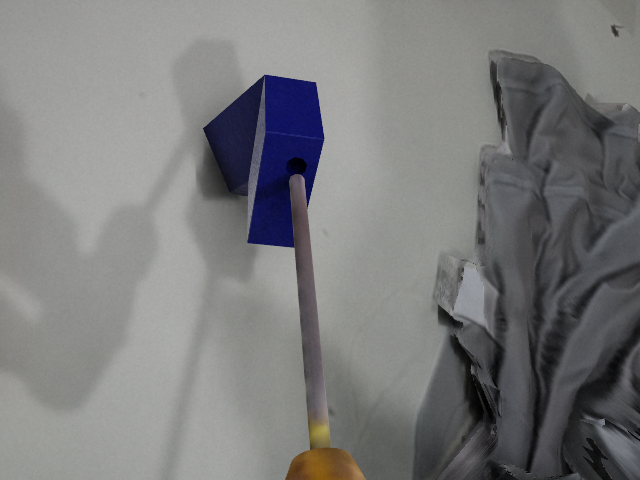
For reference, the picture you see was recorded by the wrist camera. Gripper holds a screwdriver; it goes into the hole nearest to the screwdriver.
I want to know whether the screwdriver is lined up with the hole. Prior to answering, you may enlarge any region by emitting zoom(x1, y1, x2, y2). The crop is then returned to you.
zoom(230, 130, 350, 250)
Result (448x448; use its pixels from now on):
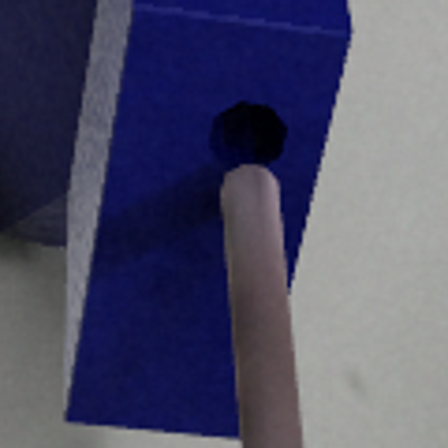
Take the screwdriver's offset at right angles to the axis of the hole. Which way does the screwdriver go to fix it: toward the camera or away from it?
Toward the camera, 3 mm.
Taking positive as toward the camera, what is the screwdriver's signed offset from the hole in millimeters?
-3 mm
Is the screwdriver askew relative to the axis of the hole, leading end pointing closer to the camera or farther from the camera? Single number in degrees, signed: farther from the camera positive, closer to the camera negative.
-6
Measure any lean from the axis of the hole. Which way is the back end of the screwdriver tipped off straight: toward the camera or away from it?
The back end is tipped away from the camera.
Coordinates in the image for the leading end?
[249, 186]
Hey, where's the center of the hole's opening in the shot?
[248, 137]
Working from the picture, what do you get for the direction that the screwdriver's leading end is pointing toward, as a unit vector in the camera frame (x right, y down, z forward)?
[-0.08, -0.75, 0.66]
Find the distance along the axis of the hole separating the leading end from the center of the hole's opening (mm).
2 mm
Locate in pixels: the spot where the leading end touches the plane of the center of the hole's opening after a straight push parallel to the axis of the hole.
[248, 169]
